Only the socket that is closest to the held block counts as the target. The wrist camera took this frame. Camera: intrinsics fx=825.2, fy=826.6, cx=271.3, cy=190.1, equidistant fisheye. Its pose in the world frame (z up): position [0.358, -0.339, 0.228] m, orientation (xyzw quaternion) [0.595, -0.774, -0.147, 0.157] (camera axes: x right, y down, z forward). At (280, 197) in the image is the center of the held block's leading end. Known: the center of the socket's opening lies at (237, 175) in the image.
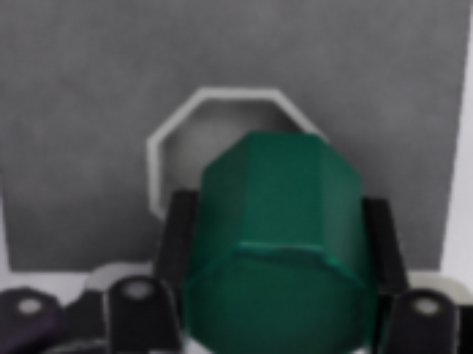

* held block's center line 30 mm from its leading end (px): (278, 284)
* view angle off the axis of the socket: 23.5°
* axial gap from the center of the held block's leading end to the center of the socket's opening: 7.2 mm
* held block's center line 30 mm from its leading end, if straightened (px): (292, 260)
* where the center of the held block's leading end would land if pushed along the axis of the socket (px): (278, 185)

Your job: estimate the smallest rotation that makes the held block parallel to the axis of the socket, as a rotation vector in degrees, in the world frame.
[8, 10, 0]

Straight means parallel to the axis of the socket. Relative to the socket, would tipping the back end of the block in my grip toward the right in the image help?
Yes

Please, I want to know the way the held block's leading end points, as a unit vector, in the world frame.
[0.18, -0.14, -0.97]

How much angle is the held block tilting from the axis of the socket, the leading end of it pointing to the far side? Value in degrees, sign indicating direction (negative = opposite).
-11.4

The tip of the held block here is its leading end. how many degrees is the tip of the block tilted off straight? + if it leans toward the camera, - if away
+11.4°

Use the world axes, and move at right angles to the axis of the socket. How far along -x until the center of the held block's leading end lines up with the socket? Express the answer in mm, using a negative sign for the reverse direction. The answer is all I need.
-5.3

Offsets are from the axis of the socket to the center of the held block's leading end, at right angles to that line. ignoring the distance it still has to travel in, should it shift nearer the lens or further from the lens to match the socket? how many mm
nearer the lens, 4.1 mm

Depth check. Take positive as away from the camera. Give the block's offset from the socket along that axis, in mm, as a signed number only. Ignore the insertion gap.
+4.1
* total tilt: 13.2°
